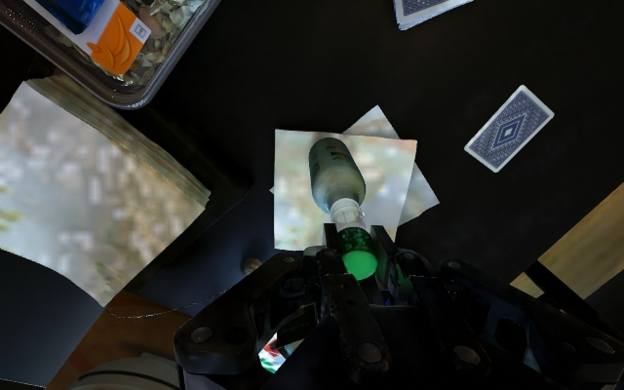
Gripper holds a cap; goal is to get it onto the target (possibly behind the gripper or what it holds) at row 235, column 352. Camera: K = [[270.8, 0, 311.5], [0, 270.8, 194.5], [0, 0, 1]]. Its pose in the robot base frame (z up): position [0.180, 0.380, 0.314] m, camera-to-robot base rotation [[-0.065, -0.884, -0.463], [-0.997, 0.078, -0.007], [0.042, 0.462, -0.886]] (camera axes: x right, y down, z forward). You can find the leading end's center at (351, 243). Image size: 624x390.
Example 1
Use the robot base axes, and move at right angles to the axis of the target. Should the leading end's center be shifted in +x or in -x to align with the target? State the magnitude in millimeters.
-x, 3 mm
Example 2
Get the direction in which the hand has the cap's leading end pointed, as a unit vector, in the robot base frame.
[0.02, -0.01, -1.00]
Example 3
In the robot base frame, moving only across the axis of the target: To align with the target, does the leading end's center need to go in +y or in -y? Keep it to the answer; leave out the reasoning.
-y
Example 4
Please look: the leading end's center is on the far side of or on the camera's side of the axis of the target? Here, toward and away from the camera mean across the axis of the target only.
camera's side
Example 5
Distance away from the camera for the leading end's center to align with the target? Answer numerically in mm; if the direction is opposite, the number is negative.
4
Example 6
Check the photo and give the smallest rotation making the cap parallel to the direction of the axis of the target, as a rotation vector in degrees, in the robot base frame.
[1, 1, 0]
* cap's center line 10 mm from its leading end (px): (354, 253)
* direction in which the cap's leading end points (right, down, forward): [-0.03, -0.48, 0.88]
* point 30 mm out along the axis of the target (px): (361, 267)
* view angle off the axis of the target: 37.5°
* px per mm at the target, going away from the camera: 1.2
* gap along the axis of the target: 12 mm
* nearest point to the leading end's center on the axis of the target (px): (355, 246)
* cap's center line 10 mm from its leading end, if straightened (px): (354, 253)
